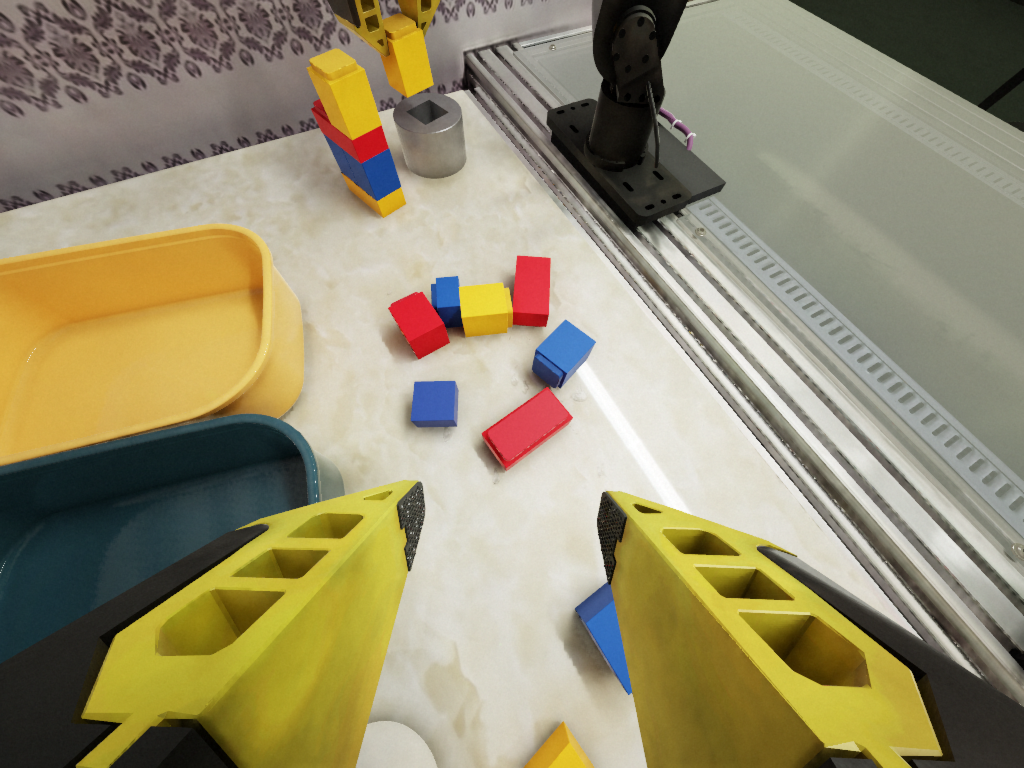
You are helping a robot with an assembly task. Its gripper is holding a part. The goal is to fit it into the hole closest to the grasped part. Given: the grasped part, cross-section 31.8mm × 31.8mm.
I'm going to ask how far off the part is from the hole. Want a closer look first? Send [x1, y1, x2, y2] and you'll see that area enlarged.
[340, 0, 500, 160]
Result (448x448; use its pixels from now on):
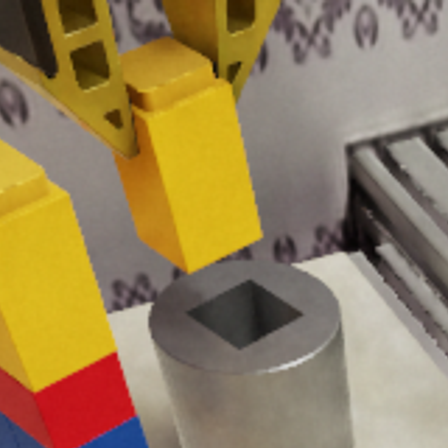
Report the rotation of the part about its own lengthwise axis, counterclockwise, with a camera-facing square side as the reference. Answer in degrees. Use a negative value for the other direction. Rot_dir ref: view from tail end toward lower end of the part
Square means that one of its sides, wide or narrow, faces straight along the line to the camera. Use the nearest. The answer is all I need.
26.5
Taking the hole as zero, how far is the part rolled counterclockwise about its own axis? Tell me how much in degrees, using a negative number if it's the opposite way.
-4.5
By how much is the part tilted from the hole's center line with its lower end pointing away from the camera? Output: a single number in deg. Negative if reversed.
-1.3
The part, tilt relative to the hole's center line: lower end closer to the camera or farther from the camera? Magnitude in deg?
closer, 1.3°
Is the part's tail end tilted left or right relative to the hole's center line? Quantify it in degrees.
left, 3.1°
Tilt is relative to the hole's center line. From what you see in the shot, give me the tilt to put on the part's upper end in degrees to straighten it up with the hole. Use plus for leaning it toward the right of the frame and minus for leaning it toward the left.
3.1°
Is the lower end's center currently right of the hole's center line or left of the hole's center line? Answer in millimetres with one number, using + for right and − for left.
-10.4
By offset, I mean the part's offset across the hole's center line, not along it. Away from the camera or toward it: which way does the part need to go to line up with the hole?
away
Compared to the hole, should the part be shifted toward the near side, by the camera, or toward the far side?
Toward the far side, 3.6 mm.
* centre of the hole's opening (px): (244, 313)
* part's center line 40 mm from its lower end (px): (158, 76)
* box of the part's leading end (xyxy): [138, 204, 263, 274]
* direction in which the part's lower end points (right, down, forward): [0.04, 0.39, 0.92]
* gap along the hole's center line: 25.4 mm
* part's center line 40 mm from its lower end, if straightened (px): (165, 77)
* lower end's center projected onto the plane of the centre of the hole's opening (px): (218, 322)
